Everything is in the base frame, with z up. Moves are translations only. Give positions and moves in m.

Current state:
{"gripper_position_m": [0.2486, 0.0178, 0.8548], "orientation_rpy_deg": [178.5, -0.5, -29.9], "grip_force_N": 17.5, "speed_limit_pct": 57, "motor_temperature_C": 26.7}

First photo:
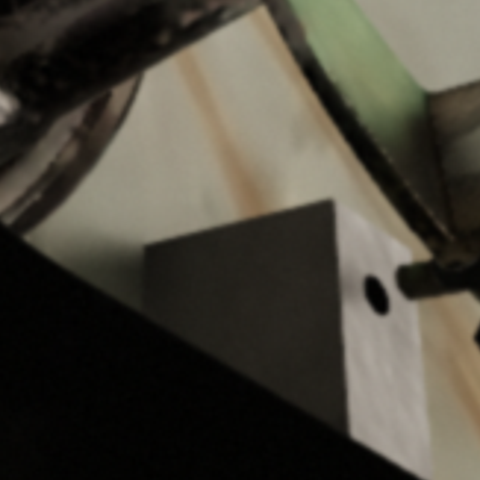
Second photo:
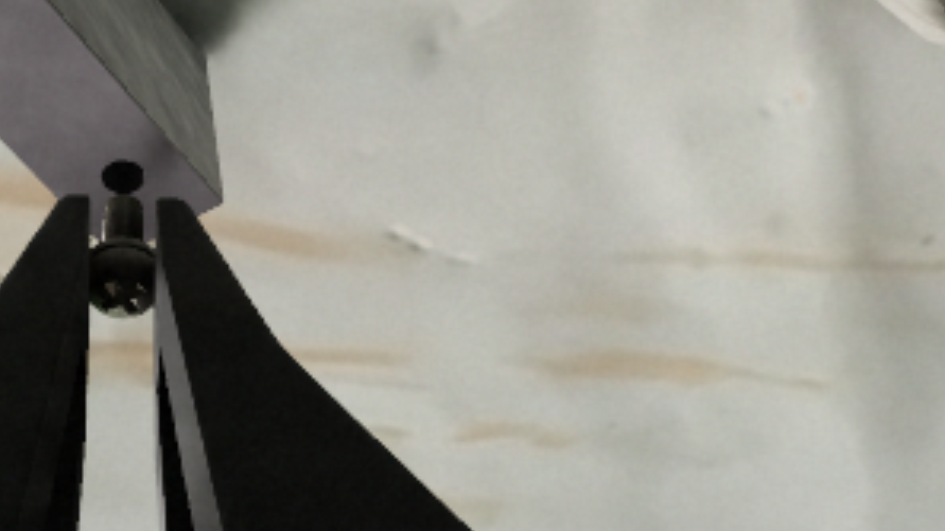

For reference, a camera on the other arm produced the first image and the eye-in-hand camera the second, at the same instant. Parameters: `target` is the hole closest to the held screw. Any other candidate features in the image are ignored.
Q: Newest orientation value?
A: [178.5, -0.5, -29.9]
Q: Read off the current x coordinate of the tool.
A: 0.2486
